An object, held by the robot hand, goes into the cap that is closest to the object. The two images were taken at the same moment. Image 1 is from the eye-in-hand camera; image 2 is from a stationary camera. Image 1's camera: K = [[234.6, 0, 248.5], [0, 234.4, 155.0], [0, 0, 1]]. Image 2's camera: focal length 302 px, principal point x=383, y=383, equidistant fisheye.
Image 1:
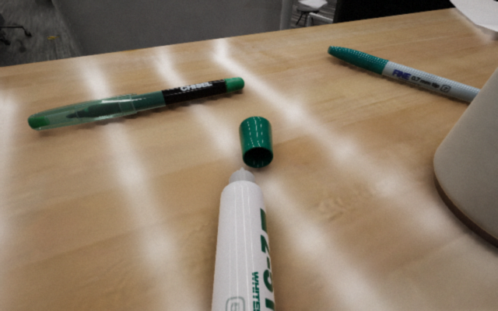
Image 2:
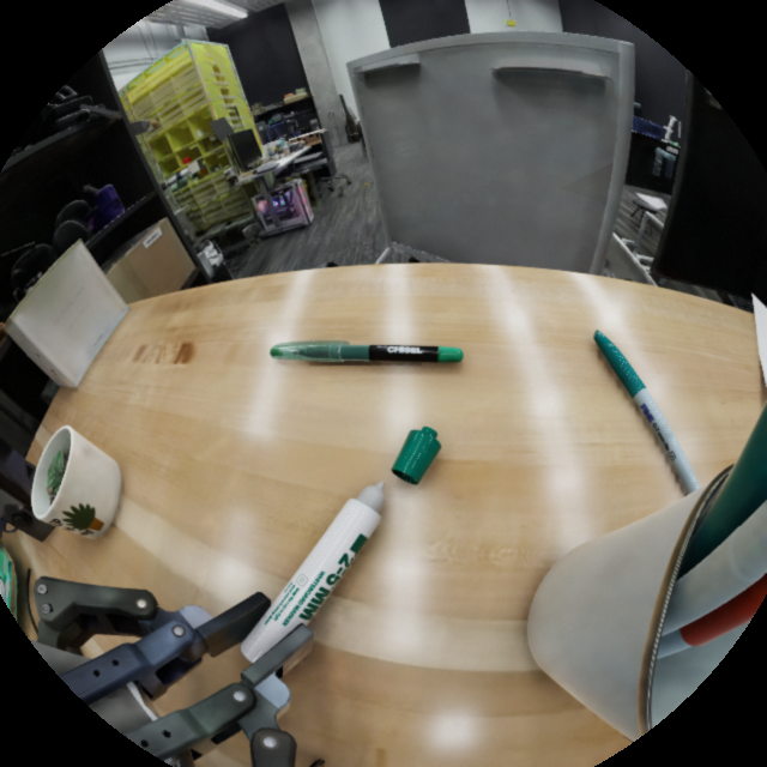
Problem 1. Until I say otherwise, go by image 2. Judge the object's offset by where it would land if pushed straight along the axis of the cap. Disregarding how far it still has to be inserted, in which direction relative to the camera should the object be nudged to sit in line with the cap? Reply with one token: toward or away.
toward

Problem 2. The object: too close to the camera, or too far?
Too far

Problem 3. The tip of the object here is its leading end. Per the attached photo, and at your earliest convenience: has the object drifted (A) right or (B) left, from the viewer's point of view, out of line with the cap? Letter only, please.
B

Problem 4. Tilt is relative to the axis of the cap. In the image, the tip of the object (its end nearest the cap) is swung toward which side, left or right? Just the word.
right

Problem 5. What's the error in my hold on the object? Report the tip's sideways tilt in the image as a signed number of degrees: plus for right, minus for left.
1.9°

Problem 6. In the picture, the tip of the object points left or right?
right

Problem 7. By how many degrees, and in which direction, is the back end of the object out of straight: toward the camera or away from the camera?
3.8°, toward the camera
